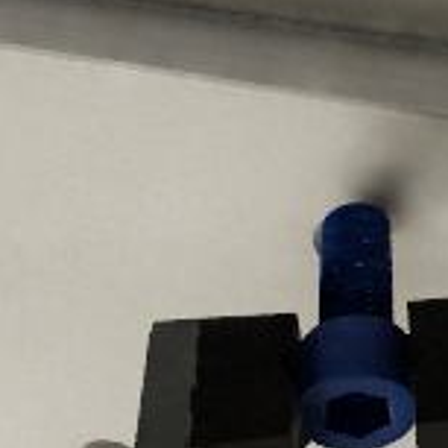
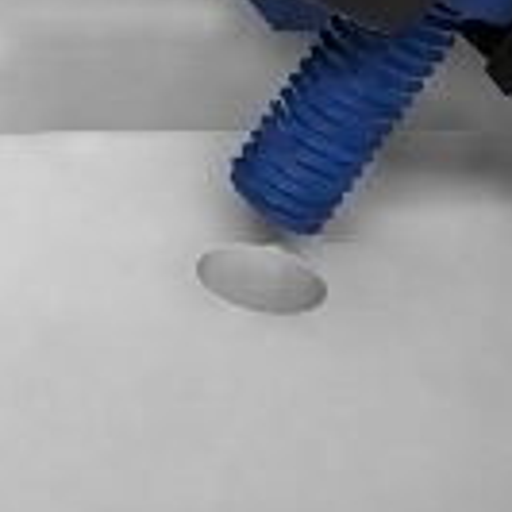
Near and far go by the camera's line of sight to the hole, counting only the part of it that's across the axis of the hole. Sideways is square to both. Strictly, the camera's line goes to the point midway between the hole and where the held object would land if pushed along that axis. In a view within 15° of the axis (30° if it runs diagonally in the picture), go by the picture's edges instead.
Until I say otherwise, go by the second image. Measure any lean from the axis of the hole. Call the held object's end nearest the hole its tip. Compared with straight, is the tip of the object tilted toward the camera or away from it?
The tip is tilted 7° toward the camera.
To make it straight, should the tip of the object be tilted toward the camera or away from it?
The tip should be tilted 7° away from the camera.
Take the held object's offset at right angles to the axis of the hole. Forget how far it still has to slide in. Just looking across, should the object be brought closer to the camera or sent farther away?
closer
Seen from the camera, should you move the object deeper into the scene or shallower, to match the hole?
Shallower
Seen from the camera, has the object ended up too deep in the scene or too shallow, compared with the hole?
Too deep
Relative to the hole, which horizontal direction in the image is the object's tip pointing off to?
Left
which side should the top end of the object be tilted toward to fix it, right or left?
left
